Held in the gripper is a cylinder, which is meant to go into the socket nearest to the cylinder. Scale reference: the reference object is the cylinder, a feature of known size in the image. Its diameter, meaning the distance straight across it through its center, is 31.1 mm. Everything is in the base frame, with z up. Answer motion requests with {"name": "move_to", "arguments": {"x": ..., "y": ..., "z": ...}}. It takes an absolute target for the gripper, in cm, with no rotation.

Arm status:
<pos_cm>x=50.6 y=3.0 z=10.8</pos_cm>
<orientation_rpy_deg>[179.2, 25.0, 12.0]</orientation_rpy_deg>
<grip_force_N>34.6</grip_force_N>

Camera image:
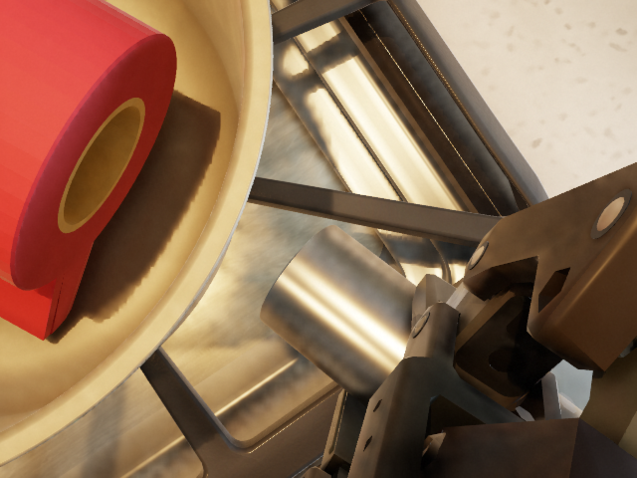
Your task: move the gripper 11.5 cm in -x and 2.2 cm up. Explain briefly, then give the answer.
Now at x=50.6 y=3.0 z=10.8
Move by x=-11.5 y=0.0 z=2.2
x: 50.6 - 11.5 = 39.1
y: 3.0 + 0.0 = 3.0
z: 10.8 + 2.2 = 13.0
Answer: {"name": "move_to", "arguments": {"x": 39.1, "y": 3.0, "z": 13.0}}
